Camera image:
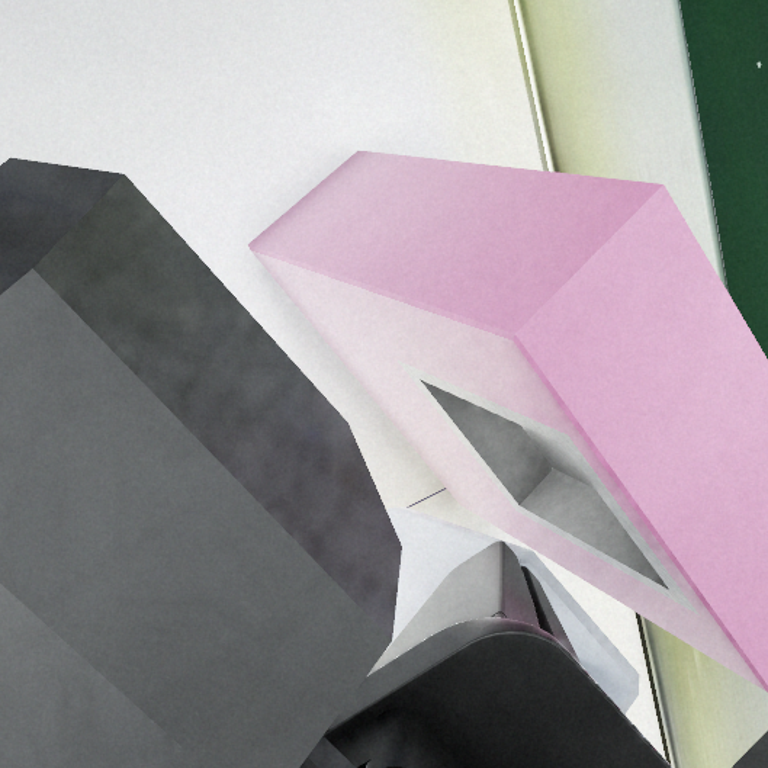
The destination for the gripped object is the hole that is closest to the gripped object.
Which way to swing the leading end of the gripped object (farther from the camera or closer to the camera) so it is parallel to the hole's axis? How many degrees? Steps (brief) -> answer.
If it were straight, the gripped object would be seen about 82° from end-on
It's seen about 78° from end-on
Its rear end leans 82 - 78 = 4° closer to the camera, so its leading end points farther from the camera
Final answer: Closer, 4 deg
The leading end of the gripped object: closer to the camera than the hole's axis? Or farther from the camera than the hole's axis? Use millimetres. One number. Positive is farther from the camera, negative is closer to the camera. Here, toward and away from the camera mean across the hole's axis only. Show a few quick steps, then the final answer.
Leading end at (514, 584), hole at (537, 478)
Gap along the axis ≈ 14.8 mm
Pushed straight in, it lands at (568, 524)
Its miss has a component of 11.9 px farther from the camera
Scale that way ≈ 1.15 px/mm
Offset = 11.9 / 1.15 = 10.3 mm
Final answer: 10.3
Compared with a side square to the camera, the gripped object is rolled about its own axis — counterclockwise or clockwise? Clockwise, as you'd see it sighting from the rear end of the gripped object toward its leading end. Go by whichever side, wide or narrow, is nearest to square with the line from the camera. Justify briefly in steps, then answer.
Across its leading end, its midline runs from (457, 520) to (567, 645)
Square to the camera, that would run from (443, 522) to (587, 648)
So it's rolled about 31° clockwise
Final answer: Clockwise
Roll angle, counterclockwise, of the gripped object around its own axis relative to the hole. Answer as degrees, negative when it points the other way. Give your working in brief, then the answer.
Across its leading end, its midline runs from (457, 520) to (567, 645)
Matched to the hole, that would run from (464, 523) to (560, 641)
So it's rolled about 7° counterclockwise
Final answer: 7
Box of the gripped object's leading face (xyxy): [400, 501, 644, 679]
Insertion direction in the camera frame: [0.66, -0.65, 0.38]
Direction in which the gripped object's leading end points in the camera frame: [0.61, -0.65, 0.45]
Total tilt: 5 deg
